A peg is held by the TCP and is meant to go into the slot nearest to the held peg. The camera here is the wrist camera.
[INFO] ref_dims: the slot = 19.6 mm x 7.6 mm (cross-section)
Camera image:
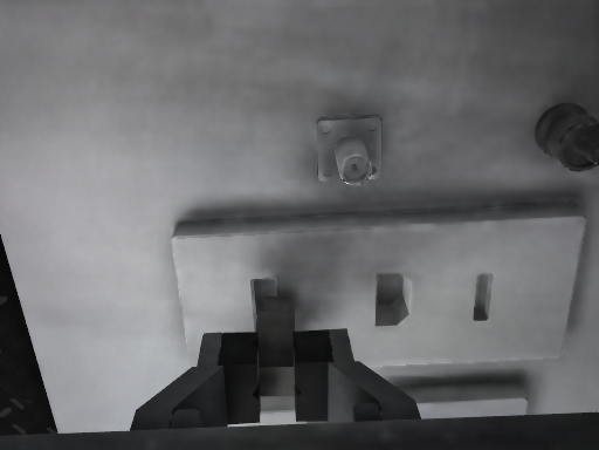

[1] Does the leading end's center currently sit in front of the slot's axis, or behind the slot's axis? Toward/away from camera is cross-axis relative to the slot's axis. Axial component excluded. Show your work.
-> Leading end at (277, 322), slot at (265, 306)
Gap along the axis ≈ 2.8 mm
Pushed straight in, it lands at (277, 316)
Its miss has a component of 9.6 px away from the viewer
Scale that way ≈ 2.82 px/mm
Offset = 9.6 / 2.82 = 3.4 mm
=> behind

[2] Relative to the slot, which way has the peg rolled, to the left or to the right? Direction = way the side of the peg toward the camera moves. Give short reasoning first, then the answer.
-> Across its leading end, its midline runs from (265, 322) to (288, 322)
Matched to the slot, that would run from (265, 322) to (288, 321)
So it's rolled about 2° to the right
=> right

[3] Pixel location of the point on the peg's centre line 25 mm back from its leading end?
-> (276, 380)

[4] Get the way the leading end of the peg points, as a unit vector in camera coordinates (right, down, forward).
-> [-0.03, -0.46, 0.89]

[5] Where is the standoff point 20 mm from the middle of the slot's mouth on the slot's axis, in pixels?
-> (263, 349)

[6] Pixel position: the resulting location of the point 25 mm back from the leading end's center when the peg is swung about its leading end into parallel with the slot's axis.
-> (277, 379)
